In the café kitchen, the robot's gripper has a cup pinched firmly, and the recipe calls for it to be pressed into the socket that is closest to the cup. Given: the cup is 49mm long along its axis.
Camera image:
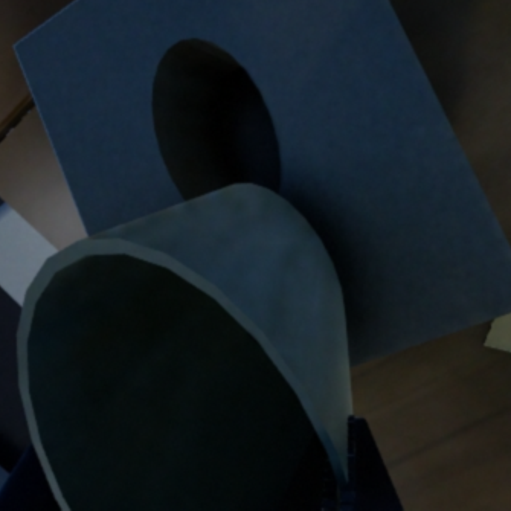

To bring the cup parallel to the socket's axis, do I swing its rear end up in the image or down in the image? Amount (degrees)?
Up, 10 degrees
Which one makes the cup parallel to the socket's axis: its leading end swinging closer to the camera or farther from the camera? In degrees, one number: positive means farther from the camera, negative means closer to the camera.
-9
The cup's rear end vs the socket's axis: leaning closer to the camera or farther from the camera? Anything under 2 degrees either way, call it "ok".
Closer
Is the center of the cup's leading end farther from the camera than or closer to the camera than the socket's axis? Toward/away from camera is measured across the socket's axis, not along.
Closer
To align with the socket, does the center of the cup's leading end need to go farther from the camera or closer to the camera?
Farther
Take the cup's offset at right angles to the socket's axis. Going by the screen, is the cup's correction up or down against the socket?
The correction is up on the screen.
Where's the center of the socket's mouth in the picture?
(213, 136)
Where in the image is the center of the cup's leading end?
(275, 275)
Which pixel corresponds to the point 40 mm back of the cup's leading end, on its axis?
(212, 416)
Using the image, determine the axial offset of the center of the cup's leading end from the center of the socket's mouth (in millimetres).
7 mm
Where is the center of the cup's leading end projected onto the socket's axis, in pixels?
(197, 133)
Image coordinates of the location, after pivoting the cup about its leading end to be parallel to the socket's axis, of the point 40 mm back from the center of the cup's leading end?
(146, 353)
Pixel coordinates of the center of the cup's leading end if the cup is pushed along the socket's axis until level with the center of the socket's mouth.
(287, 268)
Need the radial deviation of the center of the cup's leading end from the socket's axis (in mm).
30 mm
